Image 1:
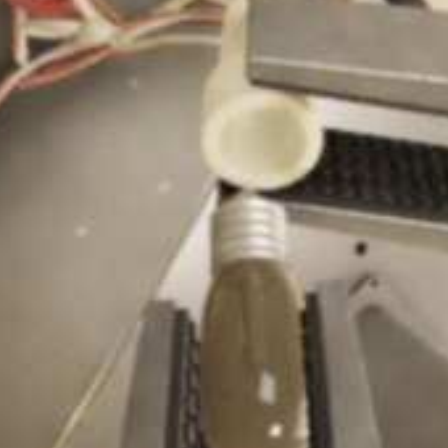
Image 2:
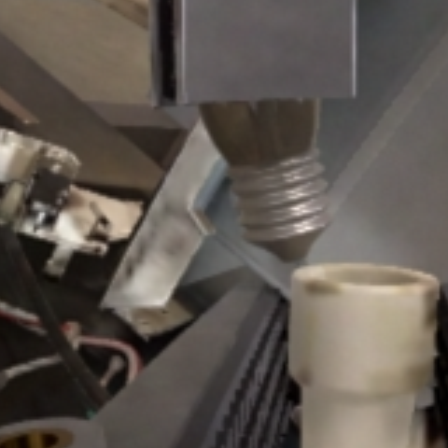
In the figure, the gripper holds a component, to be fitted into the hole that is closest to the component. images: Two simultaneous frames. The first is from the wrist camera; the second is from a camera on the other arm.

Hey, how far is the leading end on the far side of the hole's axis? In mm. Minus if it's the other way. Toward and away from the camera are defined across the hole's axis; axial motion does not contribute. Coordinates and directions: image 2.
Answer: 1
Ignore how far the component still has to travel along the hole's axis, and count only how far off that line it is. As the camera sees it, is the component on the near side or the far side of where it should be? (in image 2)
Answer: the far side
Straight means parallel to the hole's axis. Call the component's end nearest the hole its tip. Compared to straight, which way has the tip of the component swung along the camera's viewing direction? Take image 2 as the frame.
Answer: Away from the camera
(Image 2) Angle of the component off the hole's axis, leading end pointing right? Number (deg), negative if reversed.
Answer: 15
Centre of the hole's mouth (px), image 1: (261, 145)
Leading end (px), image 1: (246, 194)
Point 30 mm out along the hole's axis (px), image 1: (264, 275)
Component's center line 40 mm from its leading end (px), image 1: (260, 429)
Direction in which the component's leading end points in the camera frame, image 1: [-0.07, -0.71, 0.70]
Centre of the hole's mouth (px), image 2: (365, 274)
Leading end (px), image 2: (295, 259)
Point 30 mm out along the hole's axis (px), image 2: (379, 69)
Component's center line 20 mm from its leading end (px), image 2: (265, 127)
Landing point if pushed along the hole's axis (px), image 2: (294, 270)
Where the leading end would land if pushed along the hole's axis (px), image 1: (246, 189)
